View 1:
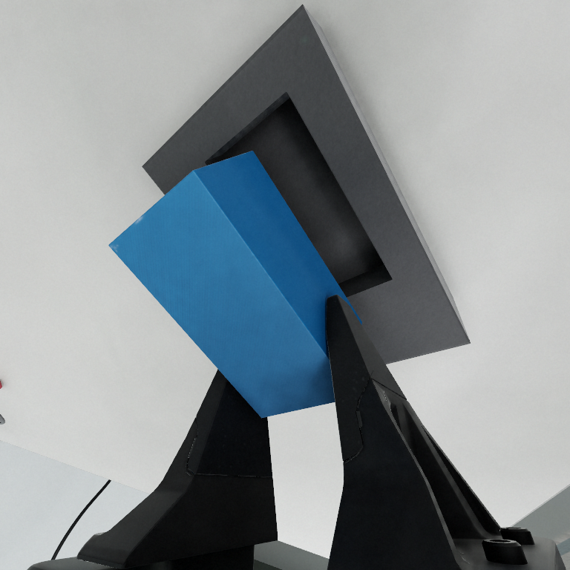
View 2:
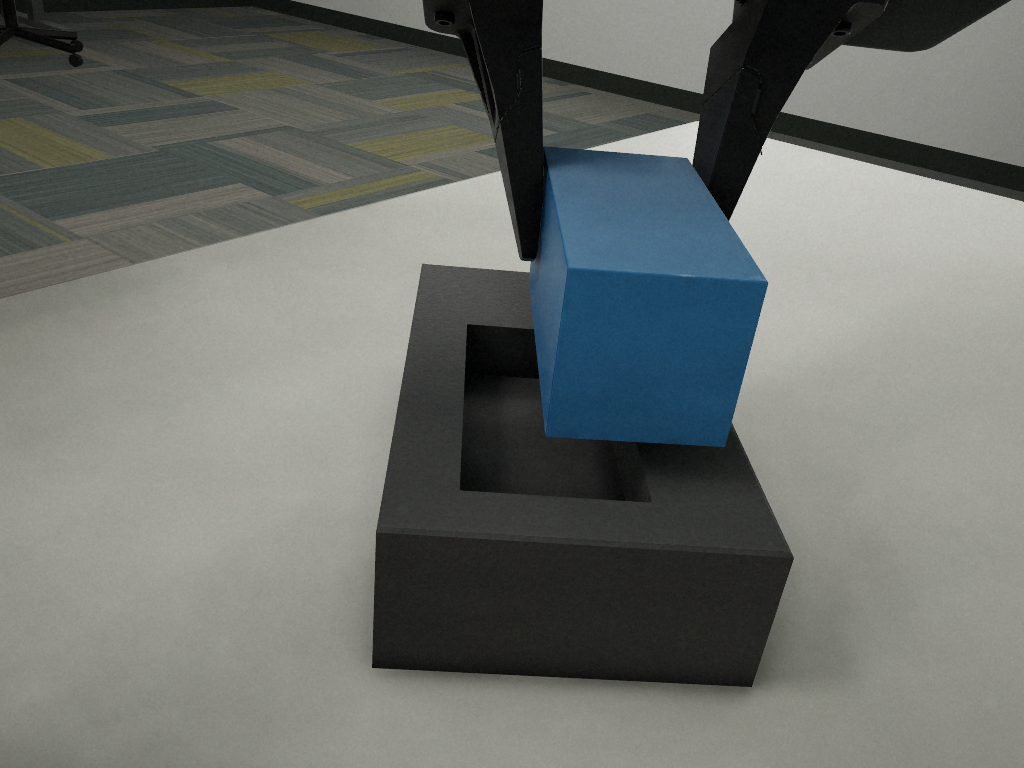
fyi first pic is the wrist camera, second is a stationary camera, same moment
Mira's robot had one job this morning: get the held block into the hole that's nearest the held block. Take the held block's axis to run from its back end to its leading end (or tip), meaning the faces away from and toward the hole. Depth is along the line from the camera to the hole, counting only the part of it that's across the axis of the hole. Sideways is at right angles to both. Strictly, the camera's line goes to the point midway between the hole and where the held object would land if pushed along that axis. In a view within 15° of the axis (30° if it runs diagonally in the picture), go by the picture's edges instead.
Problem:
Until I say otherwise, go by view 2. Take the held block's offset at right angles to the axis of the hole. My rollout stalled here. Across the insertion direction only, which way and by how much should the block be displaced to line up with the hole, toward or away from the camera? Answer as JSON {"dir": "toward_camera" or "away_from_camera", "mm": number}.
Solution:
{"dir": "toward_camera", "mm": 10}
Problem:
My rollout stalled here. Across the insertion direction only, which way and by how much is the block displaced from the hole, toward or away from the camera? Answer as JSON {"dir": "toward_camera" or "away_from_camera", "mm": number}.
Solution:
{"dir": "away_from_camera", "mm": 10}
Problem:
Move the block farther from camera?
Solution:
No
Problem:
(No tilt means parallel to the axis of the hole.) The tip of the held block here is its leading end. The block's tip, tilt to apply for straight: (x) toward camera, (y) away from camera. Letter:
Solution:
x
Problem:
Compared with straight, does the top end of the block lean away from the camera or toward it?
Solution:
toward
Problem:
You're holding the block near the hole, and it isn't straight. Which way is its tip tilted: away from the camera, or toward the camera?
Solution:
away
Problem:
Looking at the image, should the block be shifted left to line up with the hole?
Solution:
Yes
